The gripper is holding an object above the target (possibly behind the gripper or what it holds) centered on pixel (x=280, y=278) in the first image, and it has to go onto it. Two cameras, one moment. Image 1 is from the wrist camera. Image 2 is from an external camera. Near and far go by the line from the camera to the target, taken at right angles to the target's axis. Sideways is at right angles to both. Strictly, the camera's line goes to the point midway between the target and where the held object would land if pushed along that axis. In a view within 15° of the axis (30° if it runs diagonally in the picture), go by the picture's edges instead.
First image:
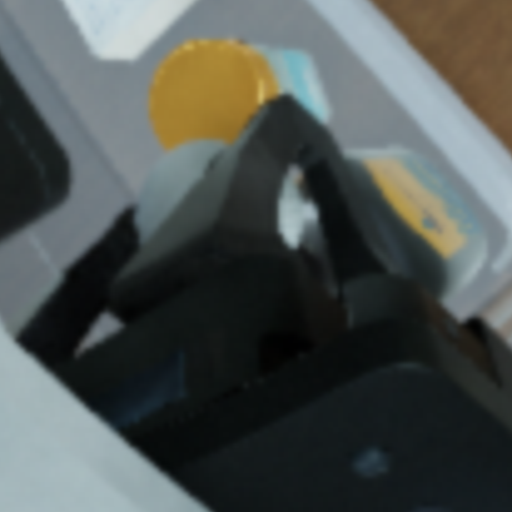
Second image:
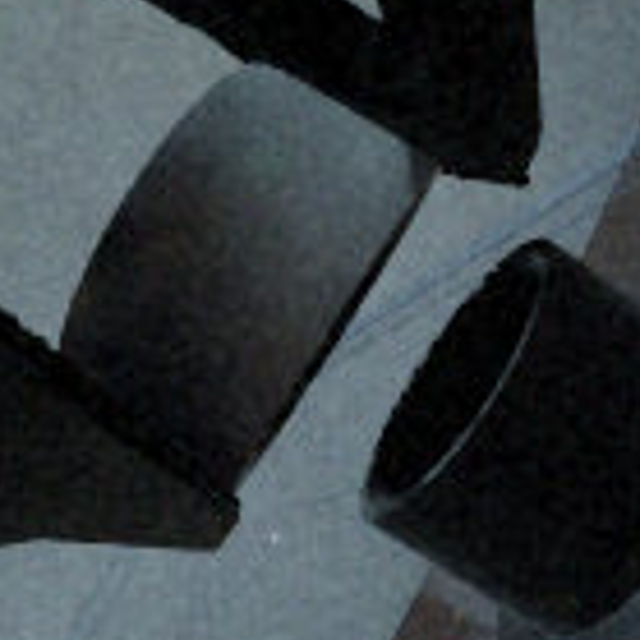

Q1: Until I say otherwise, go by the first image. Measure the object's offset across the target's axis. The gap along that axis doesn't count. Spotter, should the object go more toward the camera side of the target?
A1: Yes
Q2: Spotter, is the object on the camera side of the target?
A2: No
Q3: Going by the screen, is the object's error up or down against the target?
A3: The error is up on the screen.
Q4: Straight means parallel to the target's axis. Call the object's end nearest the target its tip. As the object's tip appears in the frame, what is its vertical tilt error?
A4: Tip tilted down
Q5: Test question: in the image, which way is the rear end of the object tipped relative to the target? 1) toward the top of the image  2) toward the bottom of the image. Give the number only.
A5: 1
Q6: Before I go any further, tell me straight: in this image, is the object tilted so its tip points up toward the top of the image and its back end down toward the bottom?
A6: No
